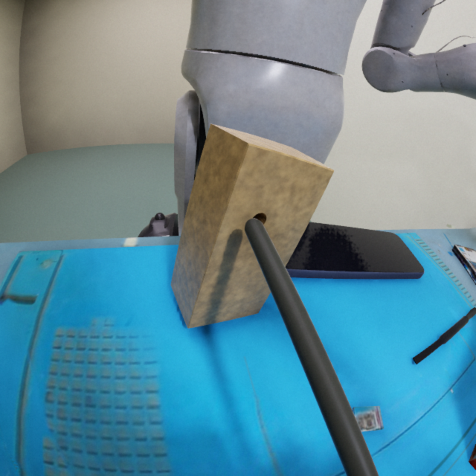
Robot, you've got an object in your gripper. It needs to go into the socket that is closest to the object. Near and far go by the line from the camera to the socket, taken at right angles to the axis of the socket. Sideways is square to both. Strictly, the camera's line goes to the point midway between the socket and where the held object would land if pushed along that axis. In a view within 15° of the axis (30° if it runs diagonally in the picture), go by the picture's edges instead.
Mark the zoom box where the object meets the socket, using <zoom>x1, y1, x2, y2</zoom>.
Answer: <zoom>160, 180, 300, 320</zoom>
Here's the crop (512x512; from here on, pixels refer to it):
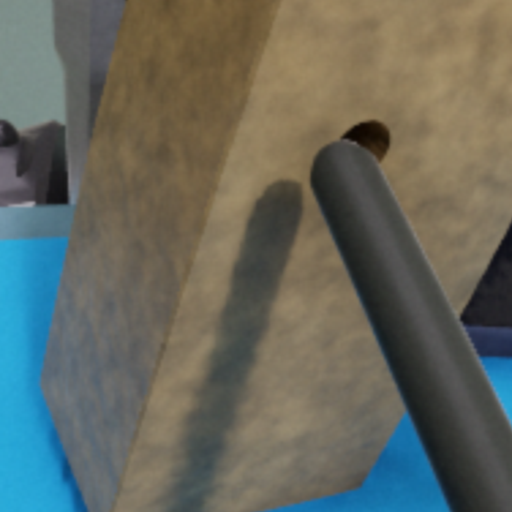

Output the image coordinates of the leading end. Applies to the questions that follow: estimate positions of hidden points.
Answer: (333, 152)

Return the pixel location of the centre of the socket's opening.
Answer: (361, 149)

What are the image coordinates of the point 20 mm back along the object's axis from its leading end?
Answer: (414, 323)

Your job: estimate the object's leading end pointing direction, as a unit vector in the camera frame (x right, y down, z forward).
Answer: [-0.27, -0.70, 0.66]

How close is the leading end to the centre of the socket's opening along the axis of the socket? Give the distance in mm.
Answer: 7.0 mm

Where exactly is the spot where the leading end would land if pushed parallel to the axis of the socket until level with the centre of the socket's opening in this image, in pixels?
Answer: (297, 114)

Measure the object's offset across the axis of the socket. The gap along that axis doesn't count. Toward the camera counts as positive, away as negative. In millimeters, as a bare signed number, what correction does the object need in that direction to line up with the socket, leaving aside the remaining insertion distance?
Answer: -10.0

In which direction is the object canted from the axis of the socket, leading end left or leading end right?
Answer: right

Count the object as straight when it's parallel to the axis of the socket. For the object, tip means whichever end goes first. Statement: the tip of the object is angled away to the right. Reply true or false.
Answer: true

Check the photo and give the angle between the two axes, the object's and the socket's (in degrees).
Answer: 12
